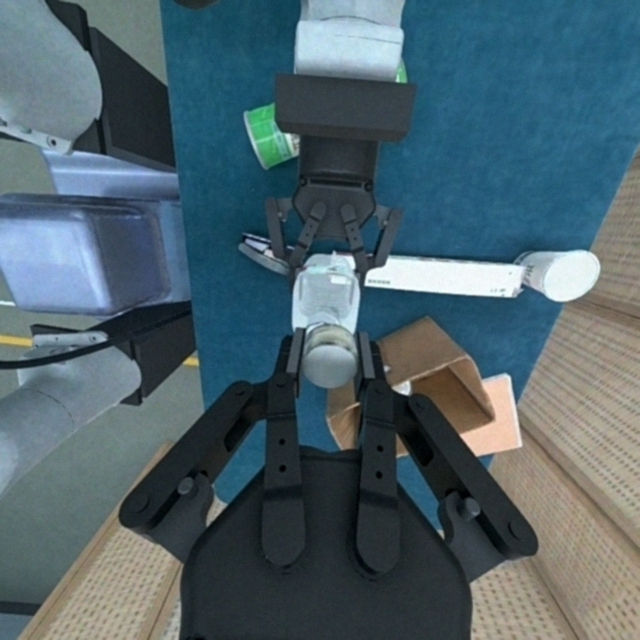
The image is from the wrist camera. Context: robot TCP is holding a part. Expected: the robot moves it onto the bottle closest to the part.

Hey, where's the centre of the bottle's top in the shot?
(320, 339)

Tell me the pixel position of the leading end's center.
(329, 346)

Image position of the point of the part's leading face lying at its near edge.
(331, 323)

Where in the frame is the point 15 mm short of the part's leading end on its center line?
(329, 360)

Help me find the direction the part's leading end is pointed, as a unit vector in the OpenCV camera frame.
[0.03, -0.42, 0.91]

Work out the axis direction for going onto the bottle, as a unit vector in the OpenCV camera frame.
[0.04, -0.37, 0.93]

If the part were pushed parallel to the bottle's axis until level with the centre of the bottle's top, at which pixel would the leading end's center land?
(329, 339)

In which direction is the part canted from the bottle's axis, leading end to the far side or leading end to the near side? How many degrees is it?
3° to the near side

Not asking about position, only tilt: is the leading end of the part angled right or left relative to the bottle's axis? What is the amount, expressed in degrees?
1° left

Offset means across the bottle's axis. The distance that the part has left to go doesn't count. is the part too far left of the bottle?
no

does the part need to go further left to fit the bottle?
yes
